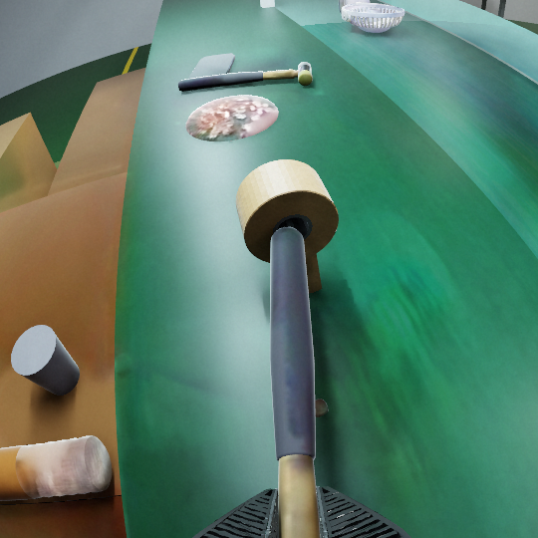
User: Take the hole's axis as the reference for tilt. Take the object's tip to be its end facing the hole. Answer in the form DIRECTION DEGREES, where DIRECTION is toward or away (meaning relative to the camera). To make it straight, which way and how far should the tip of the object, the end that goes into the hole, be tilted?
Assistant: toward 9
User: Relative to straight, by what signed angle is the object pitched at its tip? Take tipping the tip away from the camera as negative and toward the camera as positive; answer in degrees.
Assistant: -9°
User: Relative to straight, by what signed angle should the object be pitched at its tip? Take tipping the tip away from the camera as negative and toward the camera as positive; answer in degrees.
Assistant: +9°
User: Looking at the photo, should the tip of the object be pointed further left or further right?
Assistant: It should be pointed further left.
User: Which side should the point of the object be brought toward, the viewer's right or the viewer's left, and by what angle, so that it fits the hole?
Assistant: The viewer's left, 11°
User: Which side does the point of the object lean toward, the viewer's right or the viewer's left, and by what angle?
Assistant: The viewer's right, 11°
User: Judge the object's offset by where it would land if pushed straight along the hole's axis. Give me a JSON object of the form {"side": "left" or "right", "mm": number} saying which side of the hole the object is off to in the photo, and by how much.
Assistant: {"side": "left", "mm": 5}
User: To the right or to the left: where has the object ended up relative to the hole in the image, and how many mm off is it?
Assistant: To the left, 5 mm
